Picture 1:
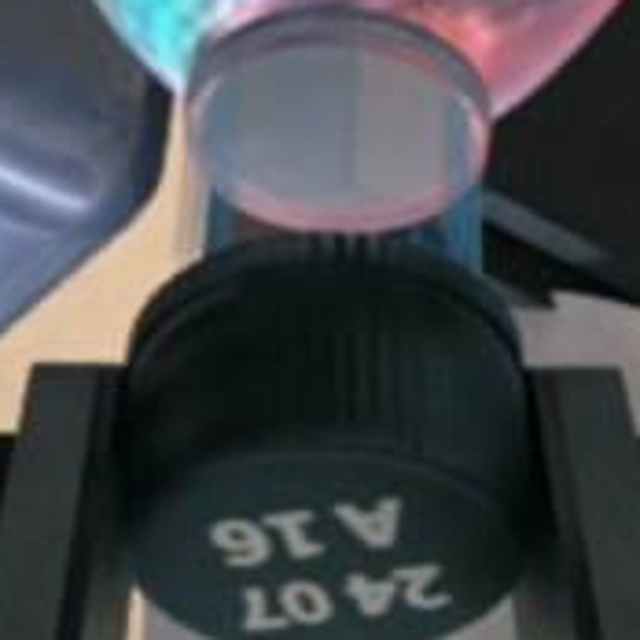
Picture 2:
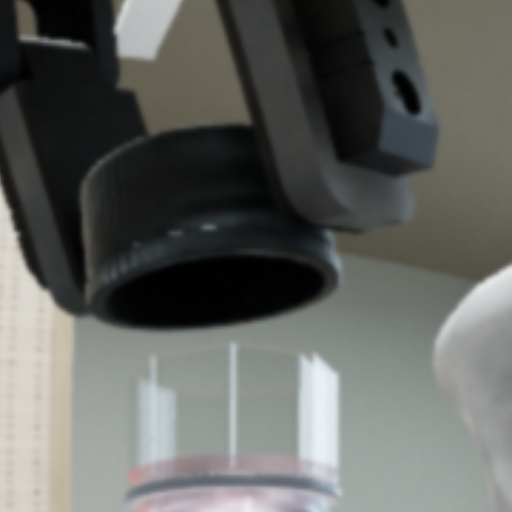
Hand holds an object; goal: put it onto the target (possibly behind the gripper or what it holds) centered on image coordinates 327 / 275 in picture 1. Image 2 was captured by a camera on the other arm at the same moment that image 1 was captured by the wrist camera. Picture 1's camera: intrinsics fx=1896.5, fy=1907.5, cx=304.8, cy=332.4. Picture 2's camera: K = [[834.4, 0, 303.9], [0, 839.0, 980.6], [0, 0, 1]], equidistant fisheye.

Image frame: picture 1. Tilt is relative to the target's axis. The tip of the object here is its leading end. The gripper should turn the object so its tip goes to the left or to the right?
So the tip goes to the right.
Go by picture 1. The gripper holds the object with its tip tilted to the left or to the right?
The tip is tilted to the left.
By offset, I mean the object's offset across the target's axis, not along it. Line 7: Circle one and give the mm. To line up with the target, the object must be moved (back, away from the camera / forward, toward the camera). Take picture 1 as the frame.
Back, away from the camera, 3 mm
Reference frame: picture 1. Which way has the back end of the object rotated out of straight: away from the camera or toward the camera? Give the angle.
Toward the camera, 6°
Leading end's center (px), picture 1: (324, 362)
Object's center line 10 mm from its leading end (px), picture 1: (325, 467)
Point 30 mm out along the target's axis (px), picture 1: (305, 609)
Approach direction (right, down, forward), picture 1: [0.06, -0.84, 0.54]
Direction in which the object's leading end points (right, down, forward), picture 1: [0.00, -0.78, 0.63]
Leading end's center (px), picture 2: (214, 294)
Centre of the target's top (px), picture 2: (232, 373)
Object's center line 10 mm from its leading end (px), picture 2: (207, 227)
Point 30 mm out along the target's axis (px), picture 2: (237, 179)
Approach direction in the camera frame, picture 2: [-0.01, 0.91, 0.41]
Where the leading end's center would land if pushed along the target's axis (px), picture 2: (213, 368)
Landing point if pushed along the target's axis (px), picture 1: (331, 252)
